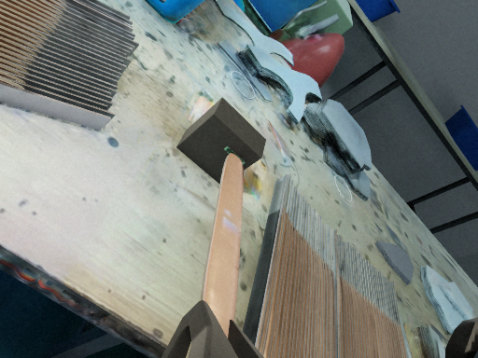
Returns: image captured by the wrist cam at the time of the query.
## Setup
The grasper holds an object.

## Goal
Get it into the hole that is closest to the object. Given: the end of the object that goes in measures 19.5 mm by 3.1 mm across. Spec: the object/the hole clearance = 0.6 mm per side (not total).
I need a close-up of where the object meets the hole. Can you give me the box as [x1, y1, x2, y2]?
[170, 120, 270, 220]
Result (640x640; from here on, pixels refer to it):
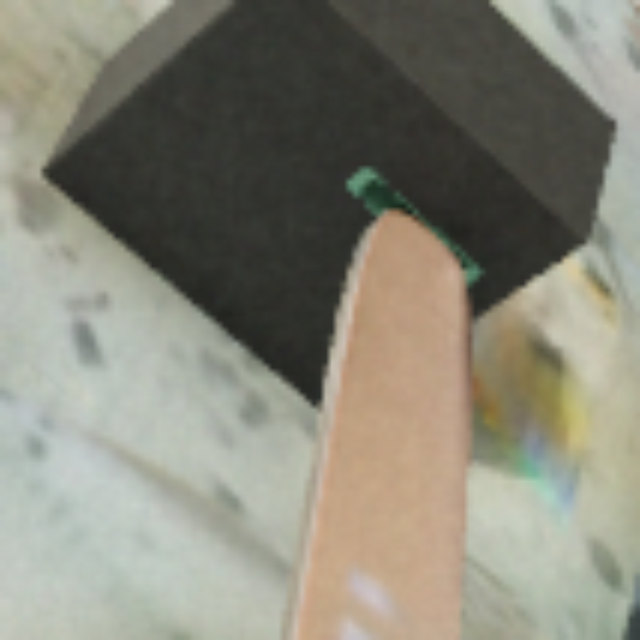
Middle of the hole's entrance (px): (414, 228)
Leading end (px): (419, 236)
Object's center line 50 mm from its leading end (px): (402, 401)
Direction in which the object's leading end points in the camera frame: [0.04, -0.47, 0.88]
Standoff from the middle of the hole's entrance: 6.6 mm
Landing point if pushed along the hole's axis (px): (428, 210)
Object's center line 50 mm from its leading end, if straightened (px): (344, 462)
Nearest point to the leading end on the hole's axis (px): (405, 254)

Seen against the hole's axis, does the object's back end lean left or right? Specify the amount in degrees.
Right, 5°

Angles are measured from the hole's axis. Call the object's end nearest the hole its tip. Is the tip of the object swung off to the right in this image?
No.

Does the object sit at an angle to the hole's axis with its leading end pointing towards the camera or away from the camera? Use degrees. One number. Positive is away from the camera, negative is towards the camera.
14

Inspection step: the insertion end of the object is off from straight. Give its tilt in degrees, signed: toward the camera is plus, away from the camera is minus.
-14°
